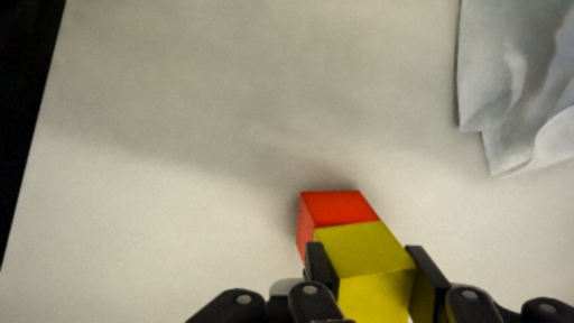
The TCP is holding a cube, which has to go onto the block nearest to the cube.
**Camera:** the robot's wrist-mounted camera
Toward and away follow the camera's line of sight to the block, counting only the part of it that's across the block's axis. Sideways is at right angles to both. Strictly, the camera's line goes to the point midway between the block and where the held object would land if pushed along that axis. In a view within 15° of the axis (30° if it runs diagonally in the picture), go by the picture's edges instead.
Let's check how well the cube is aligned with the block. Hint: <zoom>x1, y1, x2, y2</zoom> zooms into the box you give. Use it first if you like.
<zoom>230, 143, 410, 323</zoom>
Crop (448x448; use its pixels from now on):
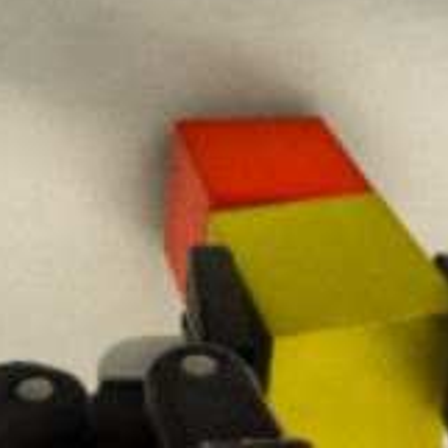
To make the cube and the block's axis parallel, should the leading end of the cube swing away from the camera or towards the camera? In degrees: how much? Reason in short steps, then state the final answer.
If it were straight, the cube would be seen about 40° from end-on
It's seen about 44° from end-on
Its tail end leans 44 - 40 = 4° away from the camera, so its leading end points towards the camera
So: Away, 4°
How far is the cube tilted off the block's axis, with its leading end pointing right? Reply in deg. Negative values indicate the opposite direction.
-1
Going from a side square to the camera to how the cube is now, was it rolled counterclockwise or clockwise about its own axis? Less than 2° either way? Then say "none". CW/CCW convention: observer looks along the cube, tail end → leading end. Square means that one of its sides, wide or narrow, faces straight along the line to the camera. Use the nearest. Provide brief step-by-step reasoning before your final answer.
Across its leading end, its midline runs from x=203, y=288 to x=368, y=264
Square to the camera, that would run from x=211, y=319 to x=363, y=232
So it's rolled about 28° clockwise
So: Clockwise
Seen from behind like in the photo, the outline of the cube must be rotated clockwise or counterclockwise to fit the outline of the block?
clockwise
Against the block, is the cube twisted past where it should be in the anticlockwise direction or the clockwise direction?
anticlockwise
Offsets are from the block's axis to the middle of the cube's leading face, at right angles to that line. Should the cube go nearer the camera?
No
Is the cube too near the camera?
Yes
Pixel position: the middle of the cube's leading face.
x=287, y=276
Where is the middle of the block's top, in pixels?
x=289, y=273
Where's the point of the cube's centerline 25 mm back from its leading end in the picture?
x=347, y=382
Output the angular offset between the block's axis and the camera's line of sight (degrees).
40°
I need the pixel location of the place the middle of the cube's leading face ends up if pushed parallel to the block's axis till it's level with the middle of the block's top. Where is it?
x=280, y=263
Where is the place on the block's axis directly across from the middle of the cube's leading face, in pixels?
x=296, y=286
